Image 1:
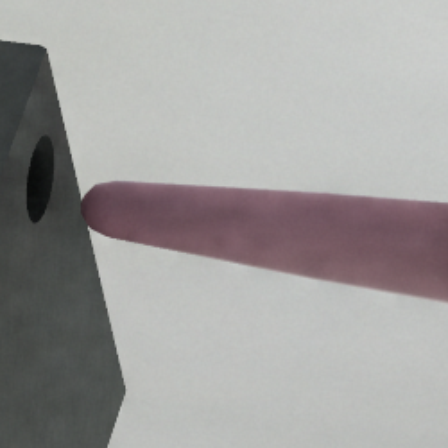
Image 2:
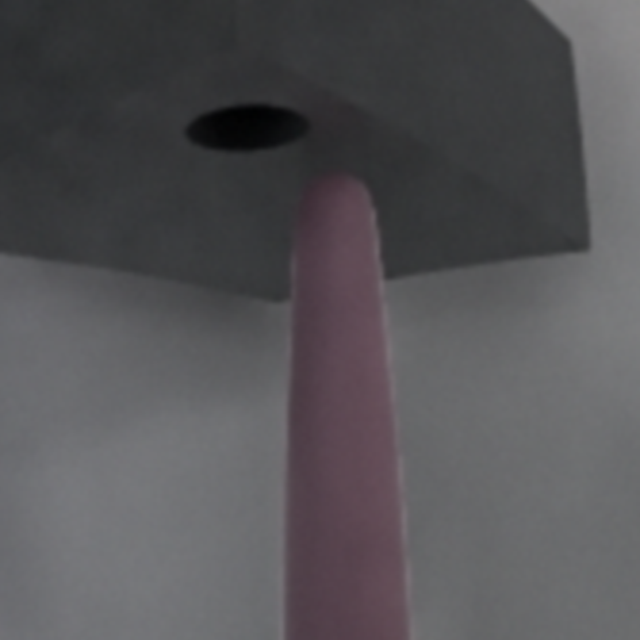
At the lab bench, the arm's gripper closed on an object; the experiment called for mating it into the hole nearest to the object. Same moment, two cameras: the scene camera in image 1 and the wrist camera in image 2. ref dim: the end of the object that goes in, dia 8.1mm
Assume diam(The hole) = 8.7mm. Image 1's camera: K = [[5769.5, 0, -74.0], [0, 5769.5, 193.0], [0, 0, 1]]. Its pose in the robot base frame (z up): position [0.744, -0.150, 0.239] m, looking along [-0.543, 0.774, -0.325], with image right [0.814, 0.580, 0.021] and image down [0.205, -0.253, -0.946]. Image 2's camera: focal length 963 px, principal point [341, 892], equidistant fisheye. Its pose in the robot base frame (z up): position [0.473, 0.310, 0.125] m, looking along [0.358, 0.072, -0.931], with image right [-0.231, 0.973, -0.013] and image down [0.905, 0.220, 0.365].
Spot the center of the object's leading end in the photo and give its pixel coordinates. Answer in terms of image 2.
[333, 177]
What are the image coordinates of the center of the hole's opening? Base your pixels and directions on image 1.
[40, 179]
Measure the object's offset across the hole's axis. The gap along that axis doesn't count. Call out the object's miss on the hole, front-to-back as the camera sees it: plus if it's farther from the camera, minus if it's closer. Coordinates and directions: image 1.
+6.8 mm
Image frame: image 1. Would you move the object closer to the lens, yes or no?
Yes
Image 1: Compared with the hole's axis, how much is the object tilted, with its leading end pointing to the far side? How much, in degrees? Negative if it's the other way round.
1
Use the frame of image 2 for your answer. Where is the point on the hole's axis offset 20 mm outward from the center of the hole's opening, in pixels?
[260, 387]
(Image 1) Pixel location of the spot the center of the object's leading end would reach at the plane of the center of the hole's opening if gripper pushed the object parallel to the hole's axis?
[57, 201]
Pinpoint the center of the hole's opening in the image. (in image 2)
[247, 129]
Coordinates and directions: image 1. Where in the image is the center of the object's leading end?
[84, 205]
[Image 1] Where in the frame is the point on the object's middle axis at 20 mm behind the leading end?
[277, 230]
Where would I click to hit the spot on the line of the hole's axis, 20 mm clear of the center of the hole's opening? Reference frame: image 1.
[235, 205]
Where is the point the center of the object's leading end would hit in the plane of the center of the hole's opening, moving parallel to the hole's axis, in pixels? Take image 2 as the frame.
[332, 144]
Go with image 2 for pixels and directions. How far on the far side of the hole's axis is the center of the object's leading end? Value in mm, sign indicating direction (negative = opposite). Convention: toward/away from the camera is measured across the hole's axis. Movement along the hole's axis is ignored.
3.9
